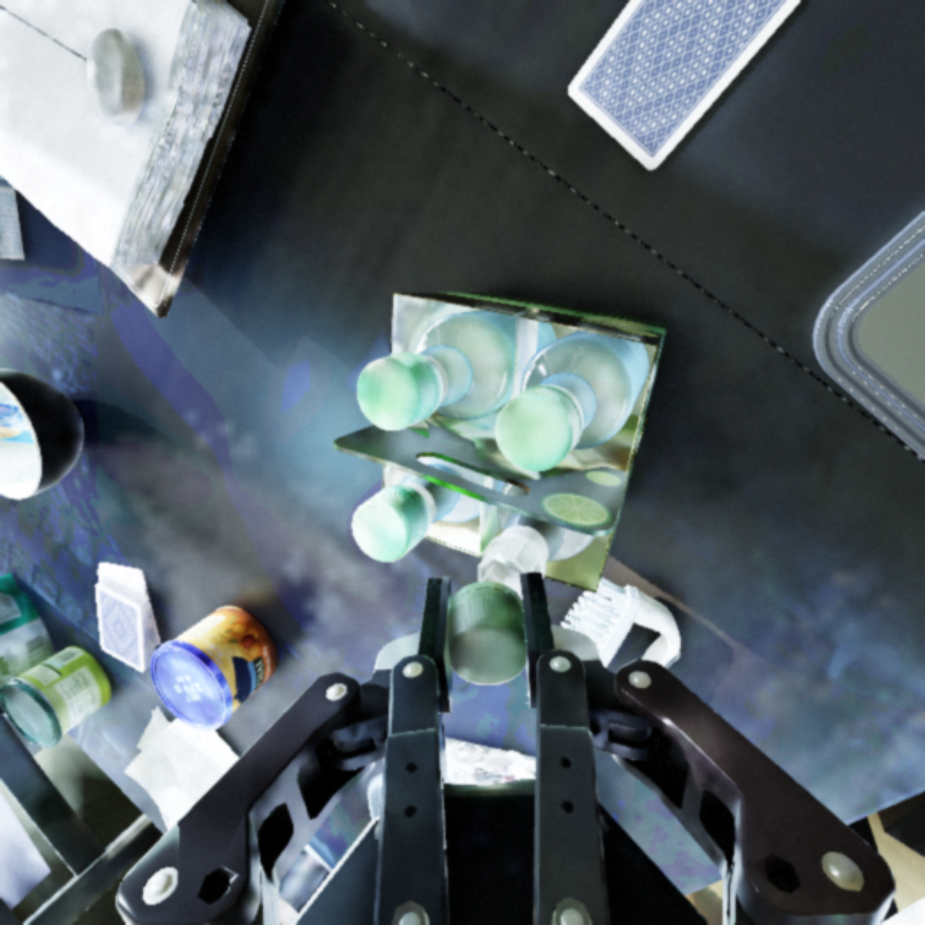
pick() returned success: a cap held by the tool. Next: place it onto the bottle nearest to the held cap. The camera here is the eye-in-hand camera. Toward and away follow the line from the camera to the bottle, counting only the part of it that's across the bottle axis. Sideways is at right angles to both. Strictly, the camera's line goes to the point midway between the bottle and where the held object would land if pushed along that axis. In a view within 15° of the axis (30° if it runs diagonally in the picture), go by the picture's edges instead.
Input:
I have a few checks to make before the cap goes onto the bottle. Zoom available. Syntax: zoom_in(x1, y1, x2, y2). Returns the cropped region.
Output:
zoom_in(410, 490, 590, 670)
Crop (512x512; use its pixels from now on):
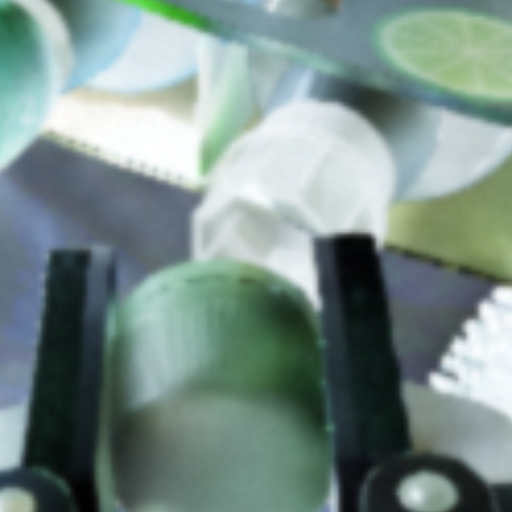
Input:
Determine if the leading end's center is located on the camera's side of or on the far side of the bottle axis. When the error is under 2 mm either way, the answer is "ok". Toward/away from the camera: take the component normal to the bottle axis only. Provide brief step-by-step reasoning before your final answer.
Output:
Leading end at (218, 342), bottle at (265, 257)
Gap along the axis ≈ 16.0 mm
Pushed straight on, it lands at (261, 275)
Its miss has a component of 16.8 px away from the camera
Scale that way ≈ 6.58 px/mm
Offset = 16.8 / 6.58 = 2.6 mm
Answer: Far side
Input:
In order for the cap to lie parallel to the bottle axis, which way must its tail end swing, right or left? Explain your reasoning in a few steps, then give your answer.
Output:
Leading end at (218, 342)
20 mm back along its center line: (221, 473)
If it were straight, that would be at (154, 444)
The difference has a component of 72.4 px right
At about 9.76 px/mm, that's 72.4 / 9.76 = 7.4 mm
Its tail end leans asin(7.4 / 20) = 22° that way, so its leading end points left
Answer: Left
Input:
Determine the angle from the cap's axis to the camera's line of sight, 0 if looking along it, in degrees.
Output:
41°
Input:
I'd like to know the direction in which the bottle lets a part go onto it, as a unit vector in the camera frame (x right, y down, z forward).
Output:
[0.38, -0.29, 0.88]
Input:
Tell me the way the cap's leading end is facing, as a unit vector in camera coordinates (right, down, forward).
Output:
[0.03, -0.44, 0.90]
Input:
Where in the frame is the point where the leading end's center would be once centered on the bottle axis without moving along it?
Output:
(222, 324)
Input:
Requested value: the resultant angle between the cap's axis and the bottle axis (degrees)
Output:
22°
